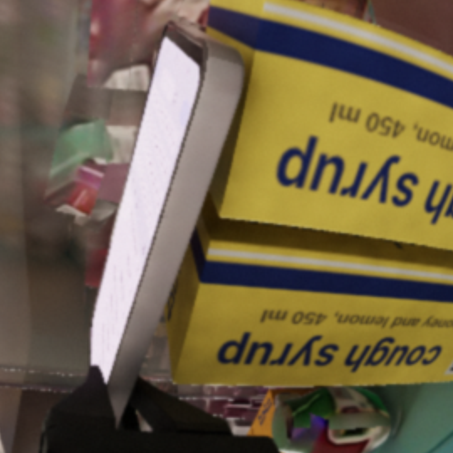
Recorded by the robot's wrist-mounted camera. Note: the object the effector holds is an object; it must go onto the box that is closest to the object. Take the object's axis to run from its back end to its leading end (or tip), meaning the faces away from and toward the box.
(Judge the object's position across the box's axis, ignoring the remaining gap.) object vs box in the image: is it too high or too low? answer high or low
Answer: high
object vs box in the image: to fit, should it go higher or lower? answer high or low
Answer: low
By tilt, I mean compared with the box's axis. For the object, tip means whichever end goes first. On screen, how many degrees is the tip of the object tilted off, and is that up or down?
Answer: 4.1°, down
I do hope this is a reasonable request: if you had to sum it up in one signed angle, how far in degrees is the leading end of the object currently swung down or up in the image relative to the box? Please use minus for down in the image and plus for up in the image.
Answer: -4.1°
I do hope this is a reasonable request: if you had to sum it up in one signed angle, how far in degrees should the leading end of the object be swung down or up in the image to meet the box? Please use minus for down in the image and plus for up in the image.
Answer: +4.1°
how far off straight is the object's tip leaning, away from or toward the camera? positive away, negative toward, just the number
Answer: +6.0°
